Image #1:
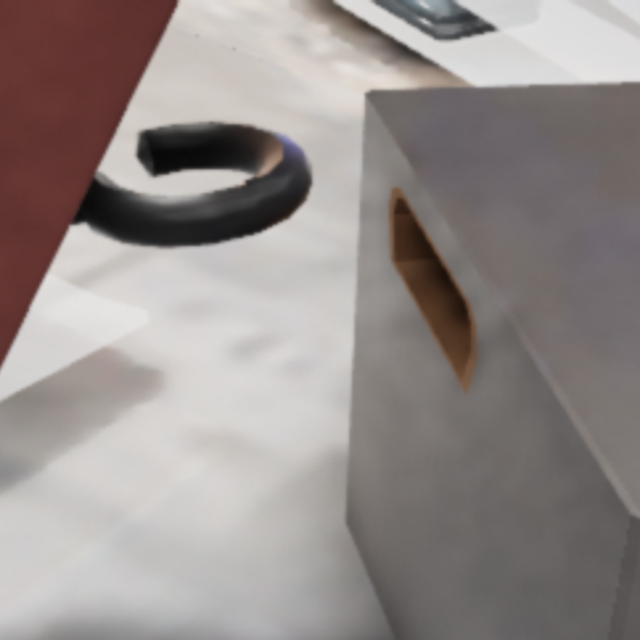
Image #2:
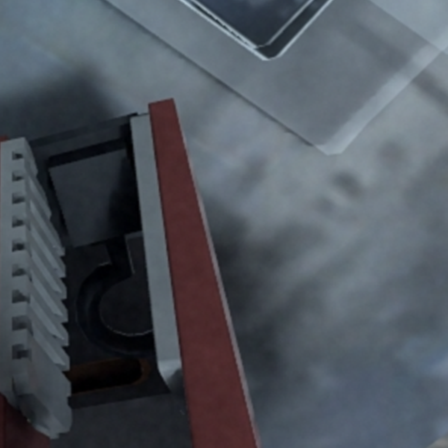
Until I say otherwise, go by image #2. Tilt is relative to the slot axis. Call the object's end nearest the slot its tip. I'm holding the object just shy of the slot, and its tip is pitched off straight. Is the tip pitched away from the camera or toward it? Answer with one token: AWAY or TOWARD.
TOWARD
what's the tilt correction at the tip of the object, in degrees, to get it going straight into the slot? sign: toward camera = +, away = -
-6°
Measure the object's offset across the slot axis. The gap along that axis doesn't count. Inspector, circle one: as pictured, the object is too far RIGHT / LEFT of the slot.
Right
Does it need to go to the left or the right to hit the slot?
left
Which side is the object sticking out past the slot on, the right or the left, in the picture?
right
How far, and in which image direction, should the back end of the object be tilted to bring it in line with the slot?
2° to the left
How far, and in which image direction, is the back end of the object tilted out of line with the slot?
2° to the right
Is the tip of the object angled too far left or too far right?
Too far left
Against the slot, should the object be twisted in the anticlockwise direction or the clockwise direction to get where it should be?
clockwise
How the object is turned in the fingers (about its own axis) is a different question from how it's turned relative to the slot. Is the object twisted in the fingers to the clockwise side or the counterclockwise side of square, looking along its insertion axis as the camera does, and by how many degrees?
the counterclockwise side, 7 degrees
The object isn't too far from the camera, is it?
No, it isn't.
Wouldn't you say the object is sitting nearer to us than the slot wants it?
Yes
